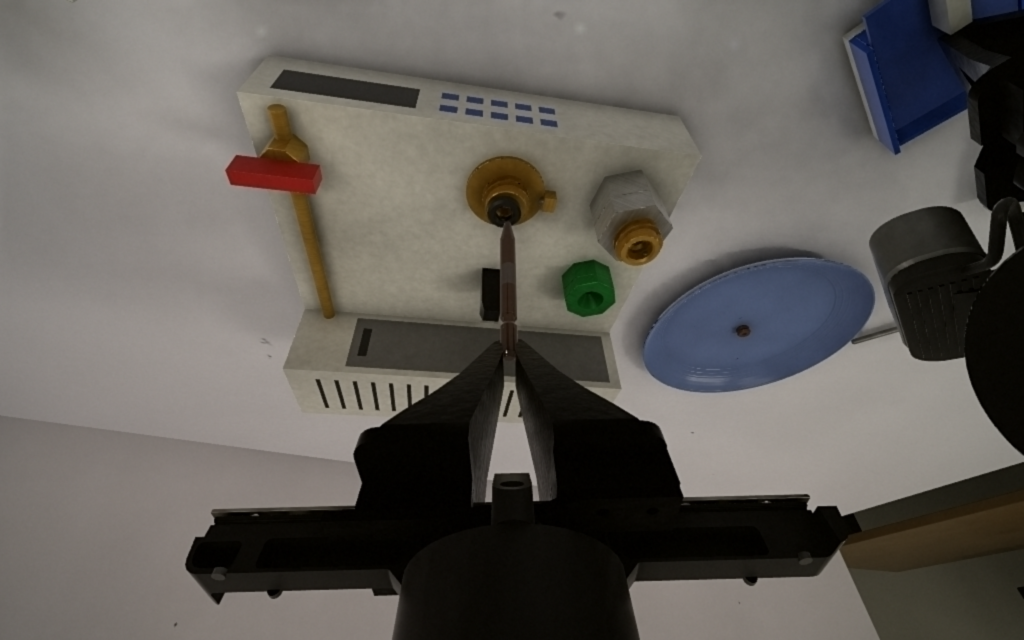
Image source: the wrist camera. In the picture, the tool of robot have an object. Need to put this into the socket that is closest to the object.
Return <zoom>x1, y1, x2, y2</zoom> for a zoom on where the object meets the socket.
<zoom>460, 180, 560, 280</zoom>
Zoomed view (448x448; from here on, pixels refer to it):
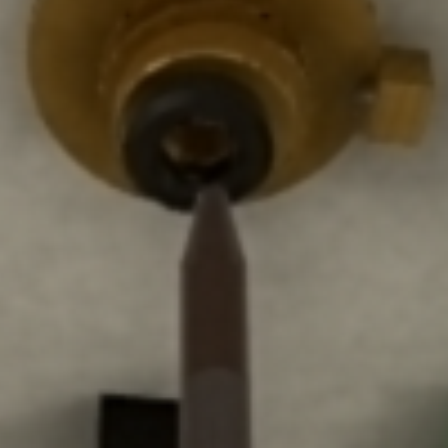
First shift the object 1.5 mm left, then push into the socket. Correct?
No. Tilt the object's rear end 9° towards the camera, pivoting on its leading end. Then make that move, and push it straight in.
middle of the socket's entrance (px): [198, 159]
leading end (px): [212, 195]
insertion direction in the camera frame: [-0.03, -0.77, 0.64]
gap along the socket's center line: 6.5 mm
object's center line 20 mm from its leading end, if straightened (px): [216, 310]
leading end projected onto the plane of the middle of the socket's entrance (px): [211, 161]
